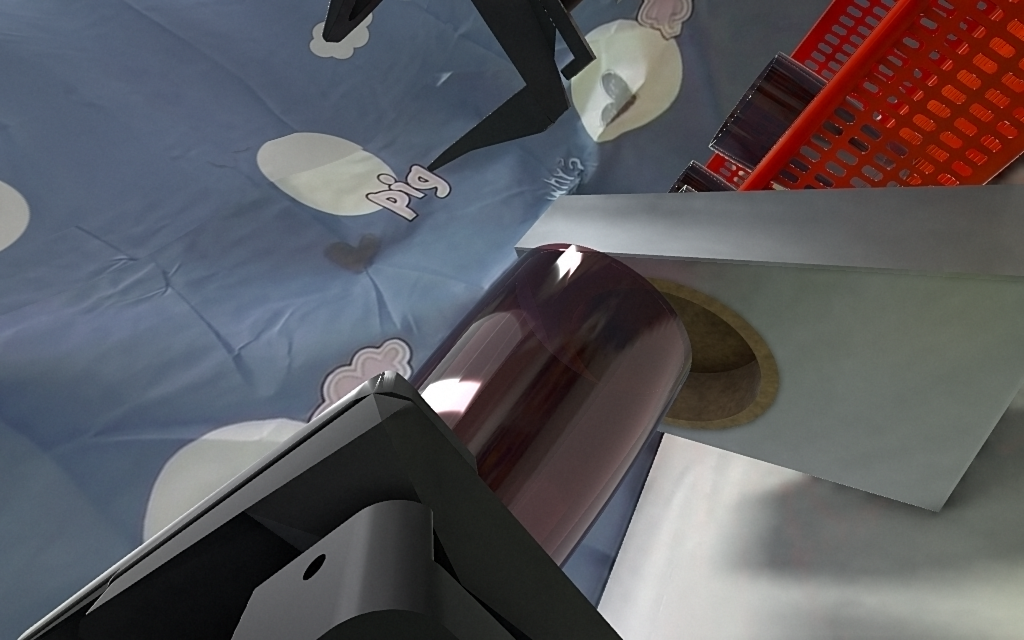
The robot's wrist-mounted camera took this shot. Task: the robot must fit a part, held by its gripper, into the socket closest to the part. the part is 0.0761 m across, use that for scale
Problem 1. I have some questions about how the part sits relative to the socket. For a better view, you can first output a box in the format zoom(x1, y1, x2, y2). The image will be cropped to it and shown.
zoom(390, 50, 910, 570)
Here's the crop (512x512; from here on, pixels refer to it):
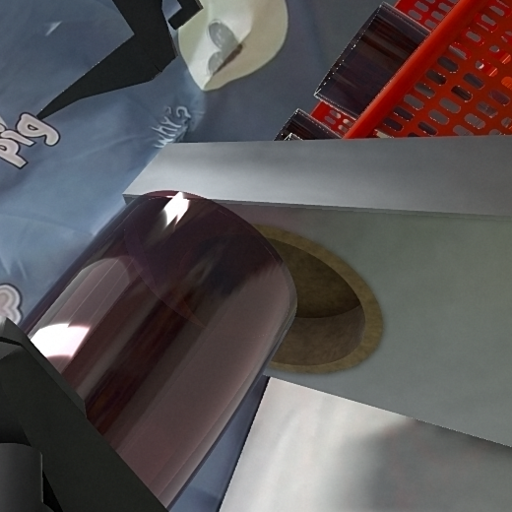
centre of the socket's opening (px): [261, 306]
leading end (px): [198, 272]
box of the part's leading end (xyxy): [119, 189, 296, 341]
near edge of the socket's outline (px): [299, 248]
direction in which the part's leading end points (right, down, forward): [0.59, -0.64, 0.49]
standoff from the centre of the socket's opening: 13.2 mm
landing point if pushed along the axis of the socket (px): [211, 250]

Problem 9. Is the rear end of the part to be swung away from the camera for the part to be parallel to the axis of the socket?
no

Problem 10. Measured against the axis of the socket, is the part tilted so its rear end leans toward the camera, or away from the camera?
away

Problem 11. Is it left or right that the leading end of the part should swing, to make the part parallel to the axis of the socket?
left

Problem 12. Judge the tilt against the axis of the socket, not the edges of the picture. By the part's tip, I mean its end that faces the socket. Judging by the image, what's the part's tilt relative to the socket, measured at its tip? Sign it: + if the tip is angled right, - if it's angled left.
5°

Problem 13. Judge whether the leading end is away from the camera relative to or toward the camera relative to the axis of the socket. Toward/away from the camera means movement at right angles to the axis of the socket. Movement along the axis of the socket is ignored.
toward

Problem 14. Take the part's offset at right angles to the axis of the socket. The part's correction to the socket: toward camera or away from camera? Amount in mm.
Away from camera, 17.8 mm.
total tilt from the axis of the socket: 6°
